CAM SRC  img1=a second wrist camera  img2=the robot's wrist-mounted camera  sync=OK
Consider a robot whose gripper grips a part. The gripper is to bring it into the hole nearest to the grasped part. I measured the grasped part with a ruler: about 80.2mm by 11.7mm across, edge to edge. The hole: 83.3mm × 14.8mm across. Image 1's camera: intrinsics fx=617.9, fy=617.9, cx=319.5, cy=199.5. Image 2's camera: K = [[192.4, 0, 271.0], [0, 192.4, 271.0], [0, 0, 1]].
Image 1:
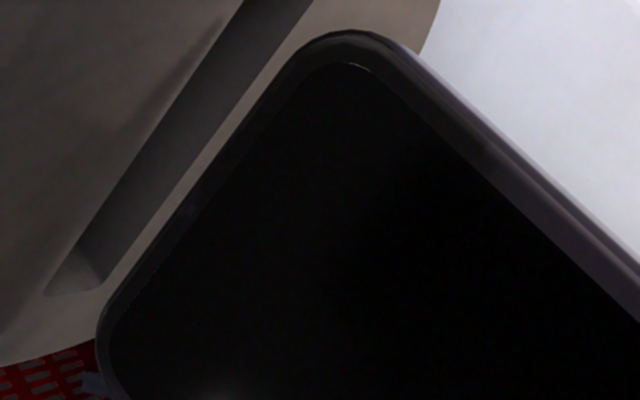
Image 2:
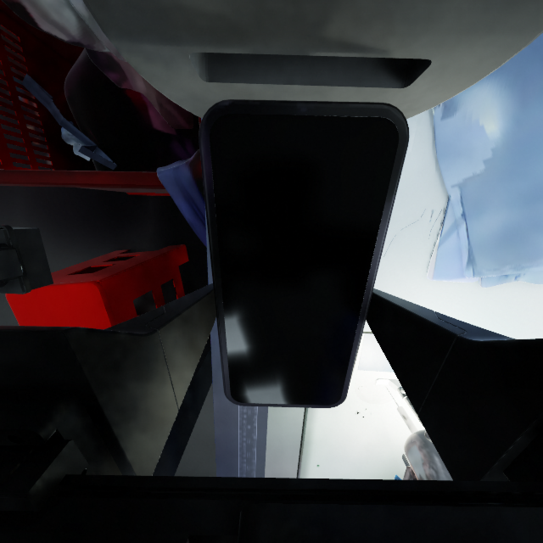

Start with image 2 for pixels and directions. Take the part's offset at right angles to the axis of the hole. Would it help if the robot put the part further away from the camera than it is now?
Yes
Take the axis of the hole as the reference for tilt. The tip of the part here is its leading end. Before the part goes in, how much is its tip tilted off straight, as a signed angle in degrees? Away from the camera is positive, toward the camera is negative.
-6°
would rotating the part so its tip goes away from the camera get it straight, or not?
yes
